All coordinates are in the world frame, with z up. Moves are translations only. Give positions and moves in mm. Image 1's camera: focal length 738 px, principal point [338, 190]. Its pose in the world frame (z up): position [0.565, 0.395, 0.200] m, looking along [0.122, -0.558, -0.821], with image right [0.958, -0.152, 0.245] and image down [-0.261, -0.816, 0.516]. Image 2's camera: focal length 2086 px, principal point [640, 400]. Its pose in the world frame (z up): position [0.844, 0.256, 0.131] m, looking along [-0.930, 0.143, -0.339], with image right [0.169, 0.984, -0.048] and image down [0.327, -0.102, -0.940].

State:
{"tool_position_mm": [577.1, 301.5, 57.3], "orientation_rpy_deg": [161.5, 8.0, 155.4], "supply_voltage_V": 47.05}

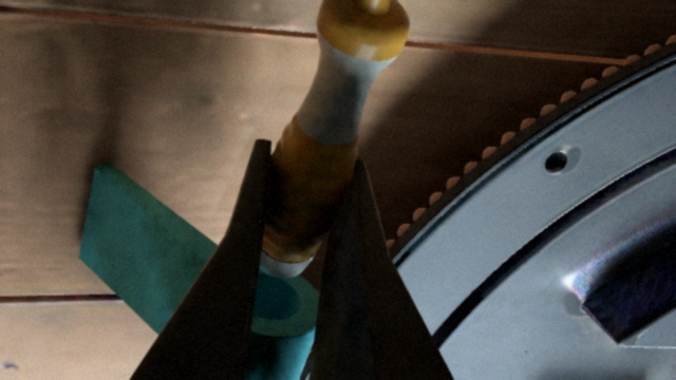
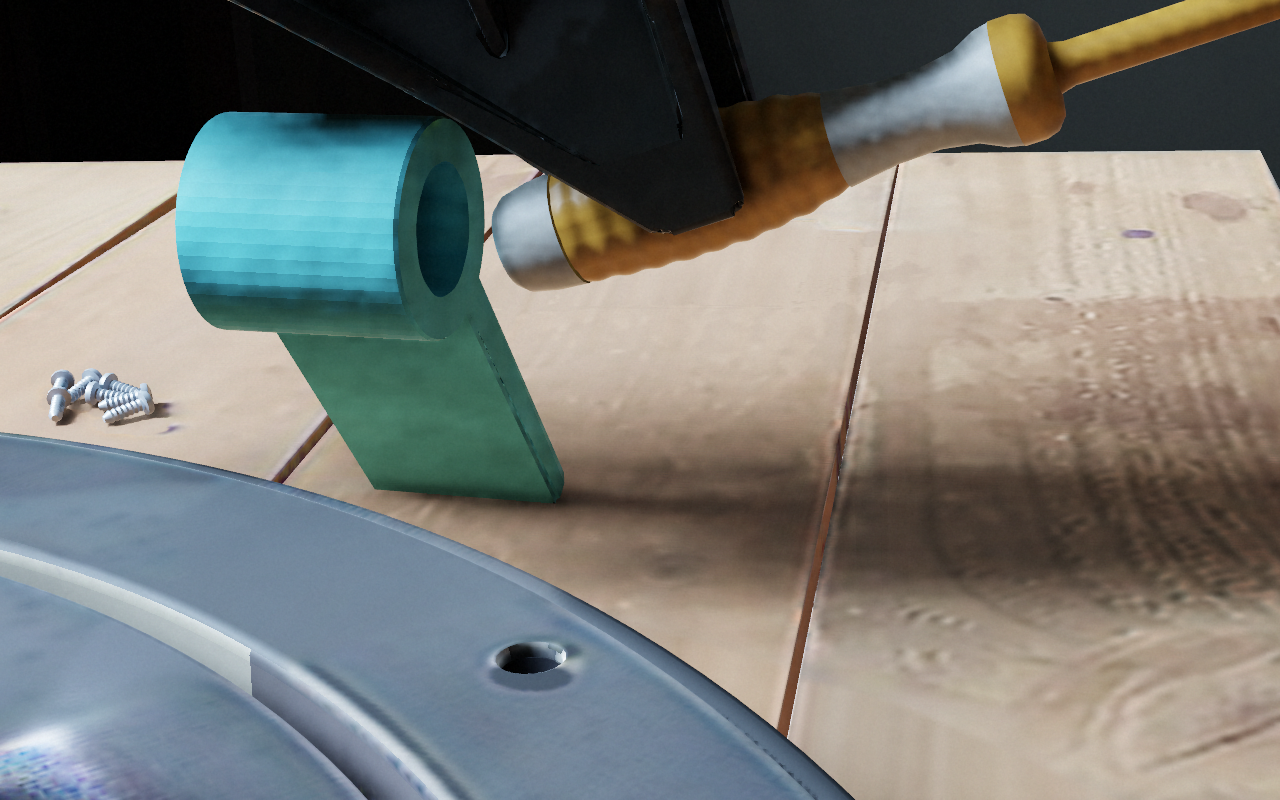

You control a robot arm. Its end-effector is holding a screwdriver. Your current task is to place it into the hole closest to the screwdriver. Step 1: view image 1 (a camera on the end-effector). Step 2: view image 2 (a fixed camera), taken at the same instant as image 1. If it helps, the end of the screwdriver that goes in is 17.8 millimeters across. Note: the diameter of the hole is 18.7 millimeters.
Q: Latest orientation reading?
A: [161.5, 8.0, 155.4]

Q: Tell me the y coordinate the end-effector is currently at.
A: 301.5
